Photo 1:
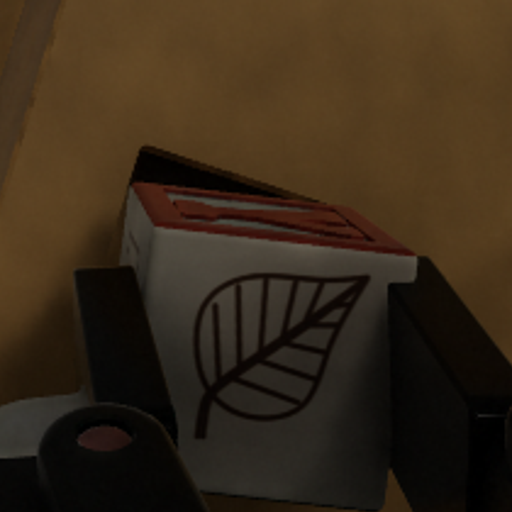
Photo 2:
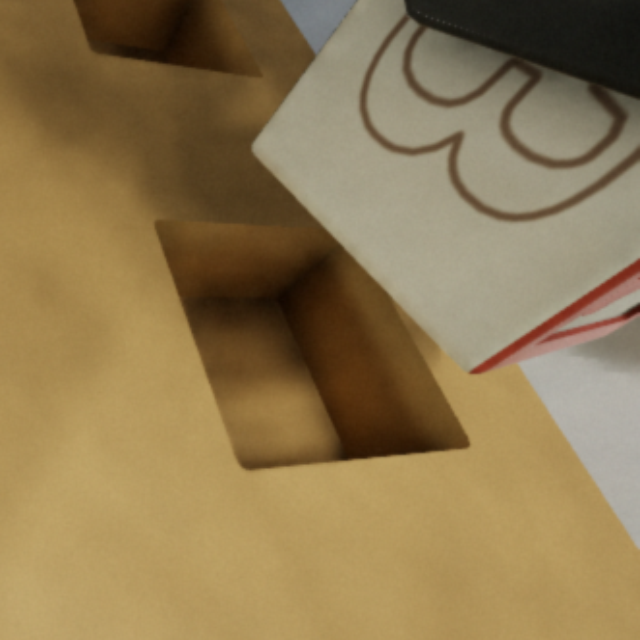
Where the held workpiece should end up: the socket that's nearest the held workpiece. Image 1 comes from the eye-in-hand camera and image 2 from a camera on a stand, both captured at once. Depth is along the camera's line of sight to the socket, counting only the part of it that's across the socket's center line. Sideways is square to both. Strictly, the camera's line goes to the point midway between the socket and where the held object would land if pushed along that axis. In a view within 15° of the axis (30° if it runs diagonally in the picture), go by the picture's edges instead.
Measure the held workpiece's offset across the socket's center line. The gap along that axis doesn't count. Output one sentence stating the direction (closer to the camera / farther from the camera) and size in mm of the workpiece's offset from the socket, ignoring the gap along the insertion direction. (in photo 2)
The workpiece is 3.1 mm farther from the camera.
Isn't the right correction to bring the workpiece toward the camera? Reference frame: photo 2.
Yes
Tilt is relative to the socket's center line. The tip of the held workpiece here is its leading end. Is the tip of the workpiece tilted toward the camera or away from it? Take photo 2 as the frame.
toward
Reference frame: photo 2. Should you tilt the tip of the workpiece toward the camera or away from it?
away
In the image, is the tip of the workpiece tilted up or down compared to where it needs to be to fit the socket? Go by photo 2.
down
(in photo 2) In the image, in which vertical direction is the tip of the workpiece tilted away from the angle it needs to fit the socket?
Down
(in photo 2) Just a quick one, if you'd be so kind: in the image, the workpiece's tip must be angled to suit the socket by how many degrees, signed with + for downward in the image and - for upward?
-5°
